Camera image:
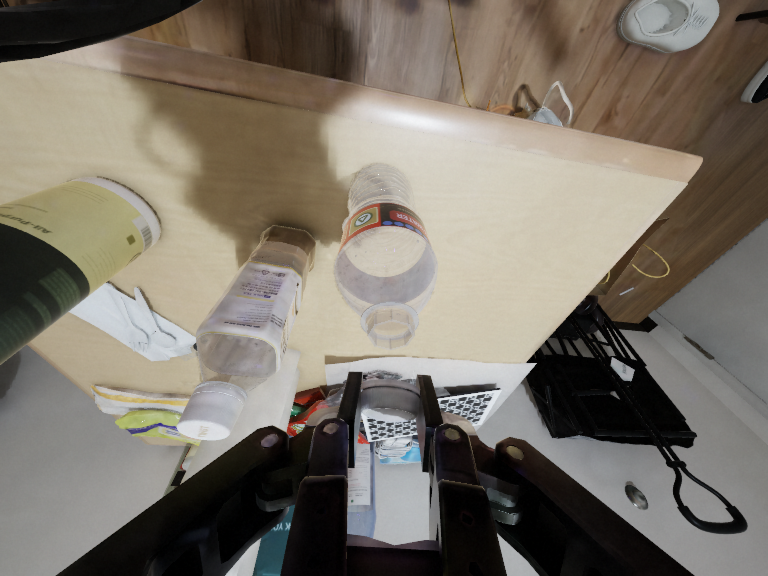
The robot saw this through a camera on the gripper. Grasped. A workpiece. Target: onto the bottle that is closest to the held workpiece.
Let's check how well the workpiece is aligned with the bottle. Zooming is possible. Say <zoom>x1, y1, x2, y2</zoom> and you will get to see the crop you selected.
<zoom>330, 270, 480, 420</zoom>
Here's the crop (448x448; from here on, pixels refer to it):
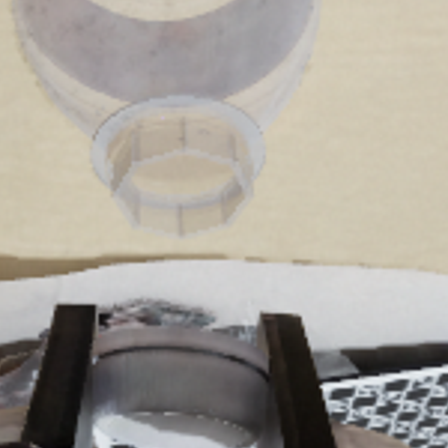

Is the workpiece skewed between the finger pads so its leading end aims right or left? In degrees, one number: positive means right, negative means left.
0

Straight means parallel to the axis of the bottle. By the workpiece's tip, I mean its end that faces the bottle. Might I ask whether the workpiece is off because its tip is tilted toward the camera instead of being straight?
Yes

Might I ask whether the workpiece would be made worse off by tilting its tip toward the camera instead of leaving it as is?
Yes

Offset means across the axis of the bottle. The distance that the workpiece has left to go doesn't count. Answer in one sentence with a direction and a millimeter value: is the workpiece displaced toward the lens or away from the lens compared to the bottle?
It is displaced 15 mm away from the lens.

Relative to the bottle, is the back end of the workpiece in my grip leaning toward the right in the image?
No

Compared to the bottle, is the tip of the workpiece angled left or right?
Right.
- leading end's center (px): (177, 355)
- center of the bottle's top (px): (183, 197)
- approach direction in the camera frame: [-0.03, -0.65, 0.76]
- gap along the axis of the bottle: 20 mm
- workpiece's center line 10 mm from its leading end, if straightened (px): (181, 418)
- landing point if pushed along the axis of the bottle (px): (172, 249)
